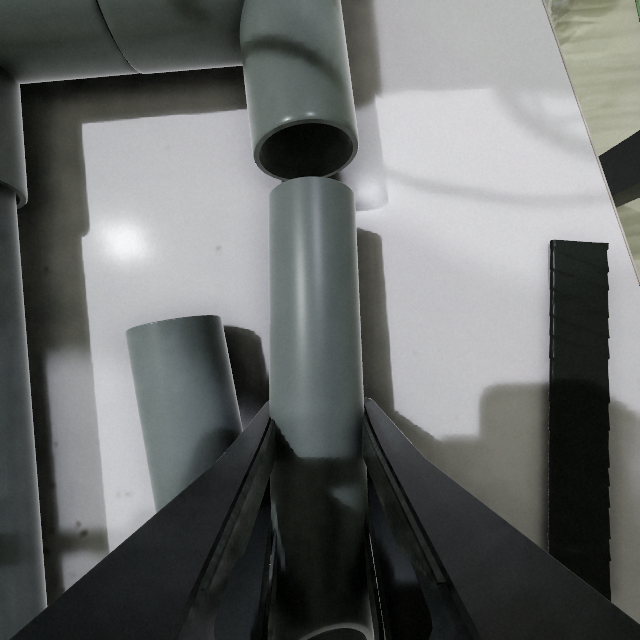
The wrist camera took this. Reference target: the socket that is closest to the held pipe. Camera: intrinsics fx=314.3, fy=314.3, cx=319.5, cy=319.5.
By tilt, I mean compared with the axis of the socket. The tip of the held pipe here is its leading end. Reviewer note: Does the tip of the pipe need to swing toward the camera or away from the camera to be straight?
The tip needs to swing 4° toward the camera.
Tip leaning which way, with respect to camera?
Away from the camera.
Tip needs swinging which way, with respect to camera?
Toward the camera.
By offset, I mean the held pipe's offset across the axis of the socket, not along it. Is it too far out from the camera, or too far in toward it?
Too far out from the camera, 1.6 mm.
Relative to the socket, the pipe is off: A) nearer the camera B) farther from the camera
B
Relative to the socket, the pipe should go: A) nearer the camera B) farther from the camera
A
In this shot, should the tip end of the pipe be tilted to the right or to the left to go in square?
It should be tilted to the left.
